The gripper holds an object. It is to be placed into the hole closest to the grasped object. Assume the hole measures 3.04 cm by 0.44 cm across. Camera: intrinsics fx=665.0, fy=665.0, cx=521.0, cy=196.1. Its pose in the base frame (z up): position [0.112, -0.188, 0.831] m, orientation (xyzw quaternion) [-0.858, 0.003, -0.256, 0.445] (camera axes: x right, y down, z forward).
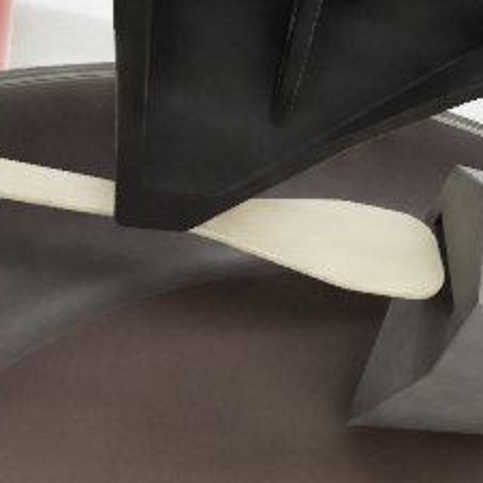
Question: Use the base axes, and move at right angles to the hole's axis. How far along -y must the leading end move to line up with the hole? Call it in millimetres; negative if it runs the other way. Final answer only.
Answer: 0.8
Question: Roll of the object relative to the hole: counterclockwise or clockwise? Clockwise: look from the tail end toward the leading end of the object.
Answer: counterclockwise
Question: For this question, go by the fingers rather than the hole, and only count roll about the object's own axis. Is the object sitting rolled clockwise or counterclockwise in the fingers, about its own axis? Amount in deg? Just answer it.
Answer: clockwise, 1°
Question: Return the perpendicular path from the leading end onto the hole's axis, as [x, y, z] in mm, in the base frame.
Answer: [0.0, -0.8, 0.0]
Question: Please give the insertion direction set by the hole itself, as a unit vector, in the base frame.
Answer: [1.00, 0.00, 0.00]
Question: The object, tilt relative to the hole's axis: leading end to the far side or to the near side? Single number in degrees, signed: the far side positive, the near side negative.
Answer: 0
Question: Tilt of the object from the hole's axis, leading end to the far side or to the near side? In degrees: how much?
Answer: 0°
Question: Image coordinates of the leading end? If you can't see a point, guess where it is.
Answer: (439, 259)
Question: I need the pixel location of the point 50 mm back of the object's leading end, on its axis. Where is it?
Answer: (209, 216)
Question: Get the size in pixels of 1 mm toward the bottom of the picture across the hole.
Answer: 4.3
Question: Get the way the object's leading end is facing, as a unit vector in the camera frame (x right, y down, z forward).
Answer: [0.87, 0.21, 0.44]
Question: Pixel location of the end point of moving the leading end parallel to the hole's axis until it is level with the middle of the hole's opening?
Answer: (443, 260)
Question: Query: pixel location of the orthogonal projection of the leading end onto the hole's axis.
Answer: (440, 261)
